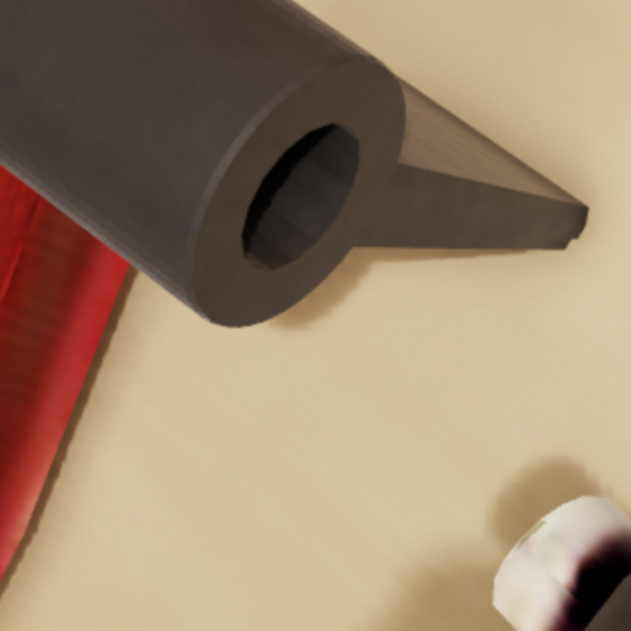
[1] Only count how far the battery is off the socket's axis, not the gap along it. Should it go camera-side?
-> No.
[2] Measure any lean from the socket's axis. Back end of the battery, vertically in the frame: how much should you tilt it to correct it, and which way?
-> 8°, up
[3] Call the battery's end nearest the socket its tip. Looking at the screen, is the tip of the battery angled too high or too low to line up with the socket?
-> Too high
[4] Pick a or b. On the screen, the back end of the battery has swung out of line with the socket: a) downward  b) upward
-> a
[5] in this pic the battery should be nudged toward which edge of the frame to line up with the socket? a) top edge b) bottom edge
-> a
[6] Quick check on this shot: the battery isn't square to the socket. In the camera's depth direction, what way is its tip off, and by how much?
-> Away from the camera, 3°
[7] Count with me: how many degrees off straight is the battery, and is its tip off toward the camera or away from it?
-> 3 degrees, away from the camera.
